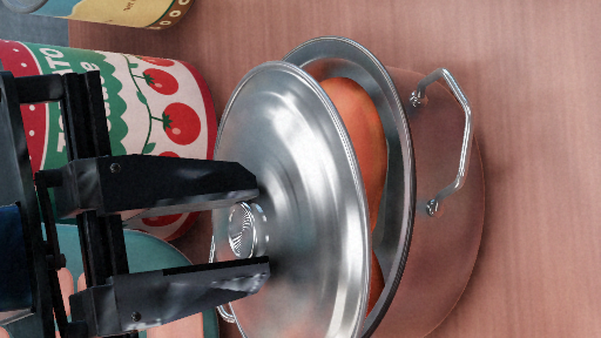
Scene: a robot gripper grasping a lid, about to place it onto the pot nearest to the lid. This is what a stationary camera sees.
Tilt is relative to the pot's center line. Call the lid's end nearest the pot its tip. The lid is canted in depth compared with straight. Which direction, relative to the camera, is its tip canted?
Toward the camera
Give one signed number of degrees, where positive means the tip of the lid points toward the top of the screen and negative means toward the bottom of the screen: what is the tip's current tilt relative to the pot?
10
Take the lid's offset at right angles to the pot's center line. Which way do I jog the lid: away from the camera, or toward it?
away
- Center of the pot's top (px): [313, 201]
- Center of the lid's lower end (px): [293, 225]
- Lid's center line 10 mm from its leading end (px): [262, 229]
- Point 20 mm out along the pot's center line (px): [256, 196]
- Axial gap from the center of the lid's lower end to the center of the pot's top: 19 mm
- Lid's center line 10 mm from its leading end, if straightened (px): [264, 223]
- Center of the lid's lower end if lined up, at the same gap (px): [261, 197]
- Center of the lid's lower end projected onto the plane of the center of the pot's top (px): [347, 229]
